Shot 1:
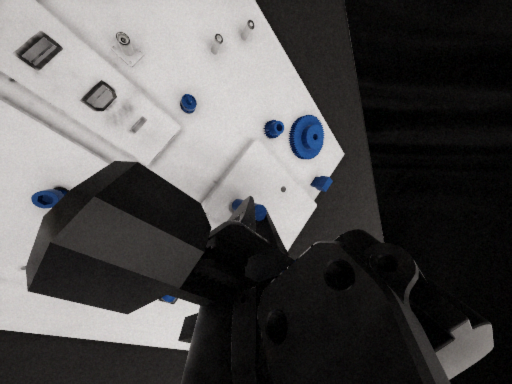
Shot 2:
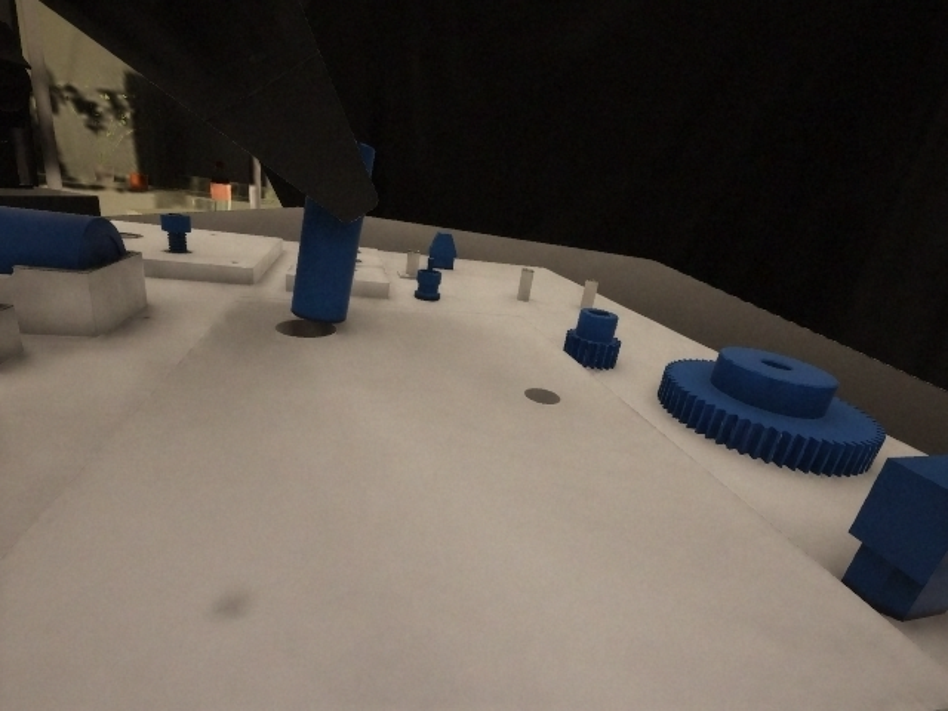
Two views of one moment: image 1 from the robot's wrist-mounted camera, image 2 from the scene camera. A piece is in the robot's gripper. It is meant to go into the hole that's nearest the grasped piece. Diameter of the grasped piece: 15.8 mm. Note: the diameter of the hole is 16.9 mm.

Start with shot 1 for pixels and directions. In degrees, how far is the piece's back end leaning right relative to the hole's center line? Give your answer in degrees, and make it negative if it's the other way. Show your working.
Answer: Leading end at (237, 205)
30 mm back along its center line: (249, 209)
If it were straight, that would be at (248, 212)
The difference has a component of 1.5 px right
At about 0.89 px/mm, that's 1.5 / 0.89 = 1.7 mm
Its back end leans asin(1.7 / 30) = 3° that way, so its leading end points left
Answer: 3
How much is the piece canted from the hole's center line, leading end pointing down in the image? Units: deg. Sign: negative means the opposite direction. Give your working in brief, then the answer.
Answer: Leading end at (237, 205)
30 mm back along its center line: (249, 209)
If it were straight, that would be at (248, 212)
The difference has a component of 3.0 px up in the image
At about 0.93 px/mm, that's 3.0 / 0.93 = 3.2 mm
Its back end leans asin(3.2 / 30) = 6° that way, so its leading end points down in the image
Answer: 6
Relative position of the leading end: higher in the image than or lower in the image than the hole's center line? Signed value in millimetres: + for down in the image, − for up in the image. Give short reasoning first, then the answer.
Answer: Leading end at (237, 205), hole at (235, 207)
Gap along the axis ≈ 3.7 mm
Pushed straight in, it lands at (236, 204)
Its miss has a component of 2.4 px up in the image
Scale that way ≈ 0.79 px/mm
Offset = 2.4 / 0.79 = 3.0 mm
Answer: -3.0
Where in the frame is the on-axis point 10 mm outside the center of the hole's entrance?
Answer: (238, 209)
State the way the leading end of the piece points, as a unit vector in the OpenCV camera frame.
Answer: [-0.51, -0.07, 0.86]
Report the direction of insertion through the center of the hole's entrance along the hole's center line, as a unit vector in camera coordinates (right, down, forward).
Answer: [-0.47, -0.18, 0.87]
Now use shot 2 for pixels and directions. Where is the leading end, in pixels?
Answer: (318, 315)
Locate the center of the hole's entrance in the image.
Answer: (306, 327)
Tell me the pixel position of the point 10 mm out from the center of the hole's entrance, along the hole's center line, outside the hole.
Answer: (307, 295)
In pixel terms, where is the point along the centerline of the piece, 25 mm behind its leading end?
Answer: (331, 231)
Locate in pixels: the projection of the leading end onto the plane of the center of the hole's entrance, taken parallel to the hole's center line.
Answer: (318, 327)
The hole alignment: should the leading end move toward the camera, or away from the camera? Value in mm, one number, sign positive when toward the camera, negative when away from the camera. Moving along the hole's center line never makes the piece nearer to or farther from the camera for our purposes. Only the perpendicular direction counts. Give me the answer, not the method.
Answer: 0.5
